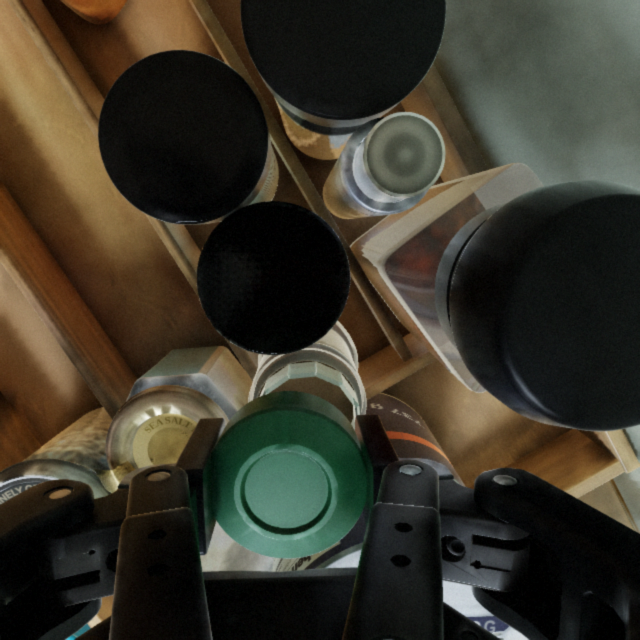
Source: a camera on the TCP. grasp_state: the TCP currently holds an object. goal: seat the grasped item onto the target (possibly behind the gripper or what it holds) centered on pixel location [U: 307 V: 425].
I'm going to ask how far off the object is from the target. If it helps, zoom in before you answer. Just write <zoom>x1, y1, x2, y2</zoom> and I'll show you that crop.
<zoom>190, 340, 430, 580</zoom>
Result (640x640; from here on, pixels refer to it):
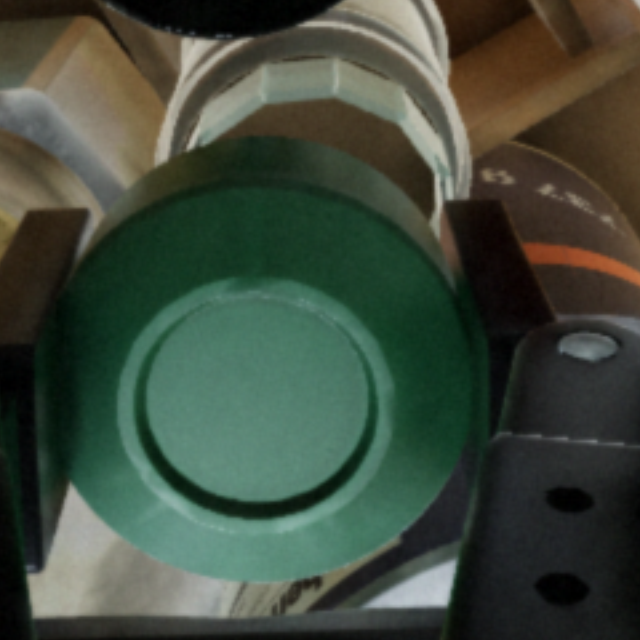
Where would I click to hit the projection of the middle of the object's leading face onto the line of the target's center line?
(315, 300)
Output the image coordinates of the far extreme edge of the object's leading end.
(263, 494)
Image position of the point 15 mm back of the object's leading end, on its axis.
(258, 388)
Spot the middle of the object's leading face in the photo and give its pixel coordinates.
(264, 318)
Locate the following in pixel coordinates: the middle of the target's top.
(313, 226)
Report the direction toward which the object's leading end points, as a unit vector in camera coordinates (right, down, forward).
[-0.02, -0.18, 0.98]
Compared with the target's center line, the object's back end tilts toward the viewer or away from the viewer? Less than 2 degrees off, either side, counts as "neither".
neither
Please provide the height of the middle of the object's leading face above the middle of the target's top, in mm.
21 mm
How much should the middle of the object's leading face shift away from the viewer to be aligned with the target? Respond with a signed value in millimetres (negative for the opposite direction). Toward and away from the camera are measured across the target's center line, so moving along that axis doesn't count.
-2
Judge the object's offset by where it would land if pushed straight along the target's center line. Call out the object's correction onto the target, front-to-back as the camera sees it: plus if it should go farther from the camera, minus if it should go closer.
-2 mm
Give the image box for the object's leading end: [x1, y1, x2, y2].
[72, 134, 456, 494]
